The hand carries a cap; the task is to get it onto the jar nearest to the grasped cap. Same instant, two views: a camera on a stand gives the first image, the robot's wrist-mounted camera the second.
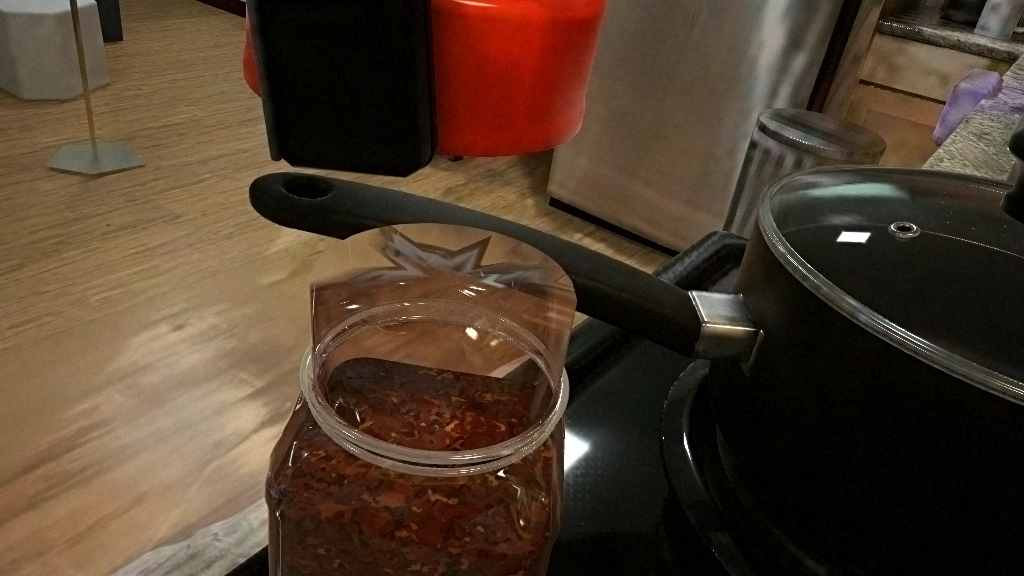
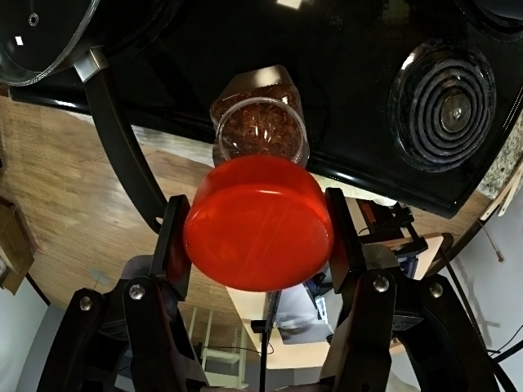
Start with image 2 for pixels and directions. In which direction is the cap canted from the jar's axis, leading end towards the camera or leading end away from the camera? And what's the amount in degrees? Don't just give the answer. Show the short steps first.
If it were straight, the cap would be seen about 42° from end-on
It's seen about 39° from end-on
Its rear end leans 42 - 39 = 3° towards the camera, so its leading end points away from the camera
Answer: away, 3 degrees
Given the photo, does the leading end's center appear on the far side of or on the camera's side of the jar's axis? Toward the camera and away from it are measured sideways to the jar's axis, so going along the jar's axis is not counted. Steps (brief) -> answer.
Image 2: leading end at [259, 214], jar at [259, 157]
Image 1: leading end at [419, 91], jar at [446, 280]
Let g be the gap along the axis, d the offset away from image 2's camera, and s the offset to the right in image 2
s ≈ 1.2 mm
In image 2 it looks 23.8 mm out along the axis: 0.47 g + 0.88 d - 0.01 s = 23.8
In image 1 it looks 31.3 mm out along the axis: 0.87 g + 0.2 d - 0.46 s = 31.3
Solving: g = 34.6 mm, d = 8.6 mm
Answer: far side
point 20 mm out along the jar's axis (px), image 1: [457, 183]
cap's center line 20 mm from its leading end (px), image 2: [257, 249]
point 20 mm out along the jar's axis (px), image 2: [258, 178]
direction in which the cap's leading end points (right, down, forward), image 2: [0.02, -0.57, 0.82]
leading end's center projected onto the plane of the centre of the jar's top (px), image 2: [261, 171]
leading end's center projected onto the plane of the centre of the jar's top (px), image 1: [405, 270]
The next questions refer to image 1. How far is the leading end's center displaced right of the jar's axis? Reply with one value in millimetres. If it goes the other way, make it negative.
-8.0
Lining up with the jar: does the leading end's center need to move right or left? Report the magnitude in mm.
right, 8.0 mm
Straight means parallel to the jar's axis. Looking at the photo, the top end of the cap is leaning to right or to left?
right
